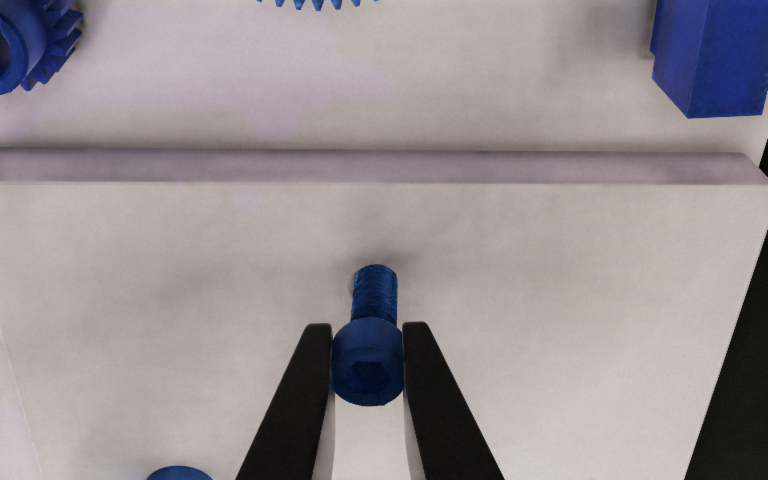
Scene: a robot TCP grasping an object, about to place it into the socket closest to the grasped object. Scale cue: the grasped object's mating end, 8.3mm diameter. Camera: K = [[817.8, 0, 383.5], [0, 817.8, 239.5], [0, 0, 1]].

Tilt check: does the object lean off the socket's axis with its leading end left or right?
Right

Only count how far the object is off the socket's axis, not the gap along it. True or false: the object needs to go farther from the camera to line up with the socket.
True

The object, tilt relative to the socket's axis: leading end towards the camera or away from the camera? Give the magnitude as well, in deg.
2° away

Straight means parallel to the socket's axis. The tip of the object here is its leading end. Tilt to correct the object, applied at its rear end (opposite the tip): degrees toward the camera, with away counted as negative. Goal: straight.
-2°
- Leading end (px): (376, 280)
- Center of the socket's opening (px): (372, 285)
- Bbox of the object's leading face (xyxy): [354, 262, 397, 298]
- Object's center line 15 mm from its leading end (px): (372, 329)
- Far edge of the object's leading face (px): (377, 299)
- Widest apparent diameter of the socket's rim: 46 px
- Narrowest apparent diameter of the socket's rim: 37 px
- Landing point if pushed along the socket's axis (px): (375, 267)
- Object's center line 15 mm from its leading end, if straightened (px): (379, 330)
